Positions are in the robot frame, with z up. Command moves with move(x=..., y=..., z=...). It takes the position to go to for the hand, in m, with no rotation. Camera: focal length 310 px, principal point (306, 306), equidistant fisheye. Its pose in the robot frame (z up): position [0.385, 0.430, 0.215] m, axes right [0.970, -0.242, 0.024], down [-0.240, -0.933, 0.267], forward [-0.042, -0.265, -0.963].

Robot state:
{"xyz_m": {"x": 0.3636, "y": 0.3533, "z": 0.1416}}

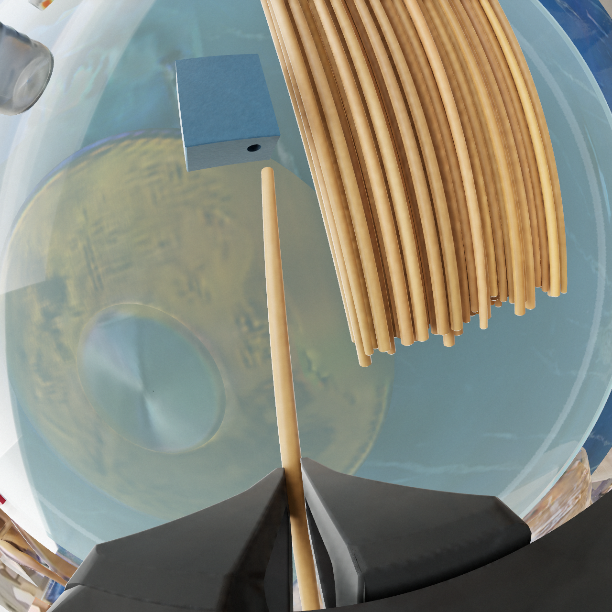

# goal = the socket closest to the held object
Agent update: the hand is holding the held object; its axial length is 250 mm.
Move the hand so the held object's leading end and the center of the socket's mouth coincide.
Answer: move(x=0.3598, y=0.3666, z=0.1337)
